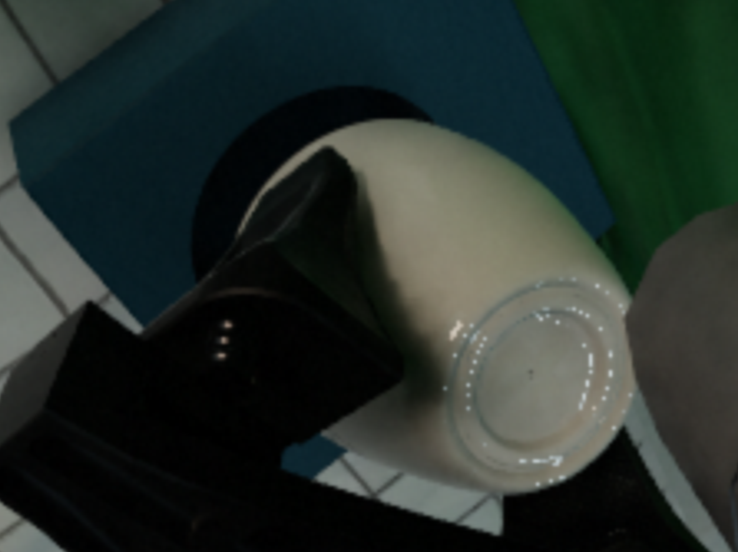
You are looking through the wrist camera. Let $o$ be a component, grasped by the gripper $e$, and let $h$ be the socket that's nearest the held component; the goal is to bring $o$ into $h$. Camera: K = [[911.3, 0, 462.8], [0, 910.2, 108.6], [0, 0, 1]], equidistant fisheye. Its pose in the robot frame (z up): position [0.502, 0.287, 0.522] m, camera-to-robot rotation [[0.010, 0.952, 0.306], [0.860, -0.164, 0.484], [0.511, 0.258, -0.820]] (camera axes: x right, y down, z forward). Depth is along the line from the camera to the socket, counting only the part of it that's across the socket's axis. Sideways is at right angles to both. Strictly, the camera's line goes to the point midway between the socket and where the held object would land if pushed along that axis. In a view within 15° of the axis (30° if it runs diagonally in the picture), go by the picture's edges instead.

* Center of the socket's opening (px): (334, 228)
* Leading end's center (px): (381, 274)
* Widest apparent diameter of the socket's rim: 293 px
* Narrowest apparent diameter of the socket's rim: 247 px
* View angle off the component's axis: 26°
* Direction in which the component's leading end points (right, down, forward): [-0.44, -0.09, 0.89]
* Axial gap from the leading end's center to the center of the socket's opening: 24 mm
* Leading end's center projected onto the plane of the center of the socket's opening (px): (341, 236)
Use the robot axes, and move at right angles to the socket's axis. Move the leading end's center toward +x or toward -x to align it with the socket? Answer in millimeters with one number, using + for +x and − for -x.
-3
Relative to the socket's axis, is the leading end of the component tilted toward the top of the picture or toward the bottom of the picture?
Down
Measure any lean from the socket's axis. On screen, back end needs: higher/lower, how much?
Lower, 4°
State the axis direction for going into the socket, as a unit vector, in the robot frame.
[0.00, 0.00, -1.00]
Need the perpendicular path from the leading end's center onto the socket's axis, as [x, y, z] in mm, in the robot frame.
[-2.7, -1.8, 0.0]
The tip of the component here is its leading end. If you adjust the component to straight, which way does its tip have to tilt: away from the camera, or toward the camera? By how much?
Toward the camera, 11 degrees
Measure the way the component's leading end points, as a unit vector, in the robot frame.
[0.19, 0.07, -0.98]
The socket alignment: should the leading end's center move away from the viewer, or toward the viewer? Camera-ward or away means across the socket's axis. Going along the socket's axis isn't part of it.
Toward
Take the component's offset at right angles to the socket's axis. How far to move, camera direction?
3 mm toward the camera.
